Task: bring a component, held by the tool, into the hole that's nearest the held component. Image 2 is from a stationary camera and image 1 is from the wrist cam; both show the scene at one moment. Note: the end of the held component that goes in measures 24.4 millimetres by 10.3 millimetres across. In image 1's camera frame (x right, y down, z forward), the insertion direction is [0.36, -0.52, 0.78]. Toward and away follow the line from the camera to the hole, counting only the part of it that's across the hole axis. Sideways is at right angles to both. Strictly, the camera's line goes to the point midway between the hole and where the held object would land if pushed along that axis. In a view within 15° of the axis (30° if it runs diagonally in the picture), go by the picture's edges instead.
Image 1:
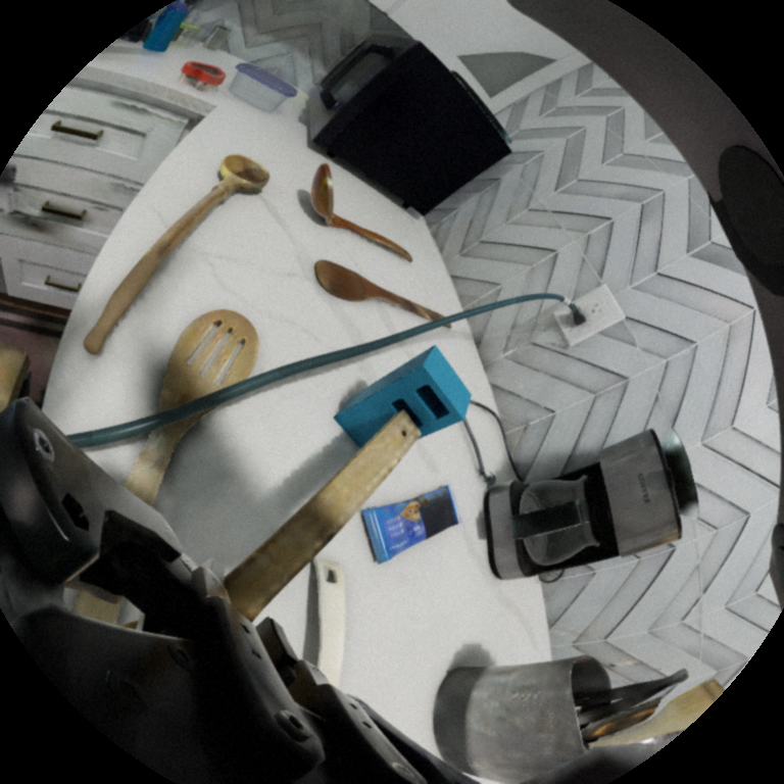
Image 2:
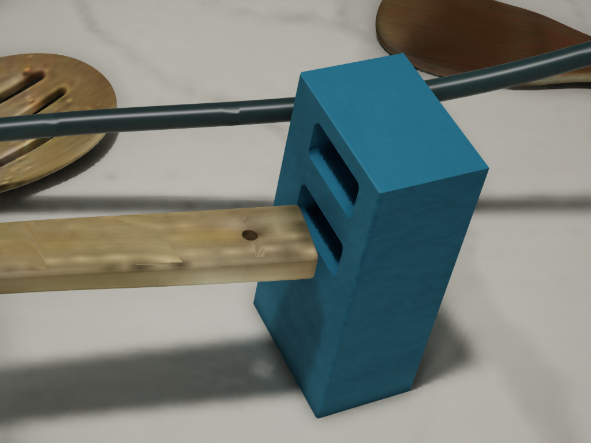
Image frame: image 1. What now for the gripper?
Swing the component's rear end 9° right and 6° farther from the camera, pivoting on its leading end. Twist it 5° clockwise, as seen from its rear end. Shift the component 0.005 m left. Then guide it straight in.
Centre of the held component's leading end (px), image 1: (409, 423)
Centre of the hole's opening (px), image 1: (406, 415)
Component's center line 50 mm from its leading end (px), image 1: (377, 457)
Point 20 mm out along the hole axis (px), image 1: (397, 430)
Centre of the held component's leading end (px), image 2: (307, 240)
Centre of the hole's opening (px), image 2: (318, 229)
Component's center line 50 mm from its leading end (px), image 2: (143, 253)
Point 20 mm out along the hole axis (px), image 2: (259, 243)
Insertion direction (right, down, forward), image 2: [0.89, -0.21, 0.40]
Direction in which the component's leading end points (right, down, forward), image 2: [0.96, -0.07, 0.29]
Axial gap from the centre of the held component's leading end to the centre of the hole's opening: 0.006 m
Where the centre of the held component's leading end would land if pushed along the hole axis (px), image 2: (326, 236)
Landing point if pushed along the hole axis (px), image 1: (411, 418)
